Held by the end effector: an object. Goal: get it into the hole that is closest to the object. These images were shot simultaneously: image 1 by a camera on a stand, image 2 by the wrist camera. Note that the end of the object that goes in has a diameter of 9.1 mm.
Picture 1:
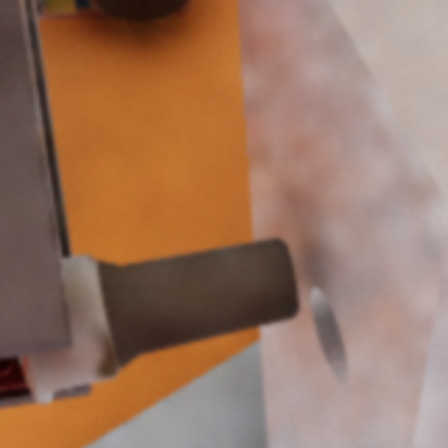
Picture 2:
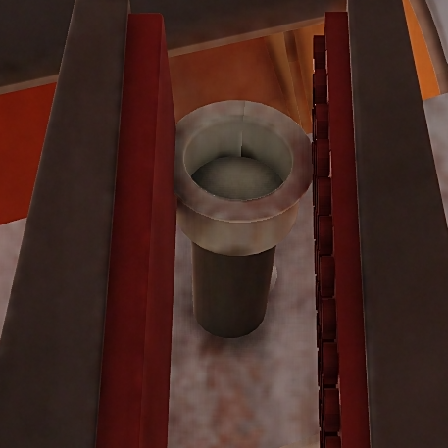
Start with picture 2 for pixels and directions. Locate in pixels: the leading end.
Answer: x=229, y=310
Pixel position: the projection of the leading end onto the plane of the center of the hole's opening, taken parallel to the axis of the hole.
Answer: x=229, y=319
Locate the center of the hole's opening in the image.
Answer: x=233, y=274
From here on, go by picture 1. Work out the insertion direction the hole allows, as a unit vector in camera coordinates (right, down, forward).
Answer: [0.95, -0.31, 0.10]
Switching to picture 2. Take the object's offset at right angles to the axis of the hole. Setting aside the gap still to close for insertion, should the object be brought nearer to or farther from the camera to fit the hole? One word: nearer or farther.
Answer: farther
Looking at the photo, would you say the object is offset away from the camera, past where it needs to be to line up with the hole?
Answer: No
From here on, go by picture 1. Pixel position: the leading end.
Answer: x=291, y=277
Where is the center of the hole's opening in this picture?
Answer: x=329, y=336
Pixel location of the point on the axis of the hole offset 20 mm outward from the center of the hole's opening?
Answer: x=139, y=397
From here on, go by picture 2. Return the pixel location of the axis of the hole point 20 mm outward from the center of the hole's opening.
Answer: x=225, y=150
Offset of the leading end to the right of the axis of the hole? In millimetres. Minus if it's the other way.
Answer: -0.8
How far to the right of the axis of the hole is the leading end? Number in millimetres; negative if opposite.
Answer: -0.8
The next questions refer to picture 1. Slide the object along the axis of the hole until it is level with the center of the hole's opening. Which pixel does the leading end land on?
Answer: x=307, y=272
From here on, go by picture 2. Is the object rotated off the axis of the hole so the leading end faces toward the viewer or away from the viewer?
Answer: away
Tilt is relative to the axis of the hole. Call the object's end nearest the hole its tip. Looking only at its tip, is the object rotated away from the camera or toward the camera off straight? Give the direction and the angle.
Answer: Away from the camera, 7°
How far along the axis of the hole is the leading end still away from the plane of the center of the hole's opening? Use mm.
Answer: 1.6 mm
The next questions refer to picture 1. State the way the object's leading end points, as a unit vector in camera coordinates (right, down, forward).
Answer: [0.98, -0.20, 0.01]
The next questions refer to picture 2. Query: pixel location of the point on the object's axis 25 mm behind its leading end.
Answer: x=237, y=171
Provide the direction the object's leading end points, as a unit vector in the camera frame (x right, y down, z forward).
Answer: [-0.04, 0.61, 0.79]
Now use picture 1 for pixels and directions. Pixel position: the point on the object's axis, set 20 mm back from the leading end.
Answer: x=97, y=317
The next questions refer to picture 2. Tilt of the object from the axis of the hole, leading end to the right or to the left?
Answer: left
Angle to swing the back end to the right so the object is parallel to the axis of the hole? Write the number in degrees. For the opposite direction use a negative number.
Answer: -4
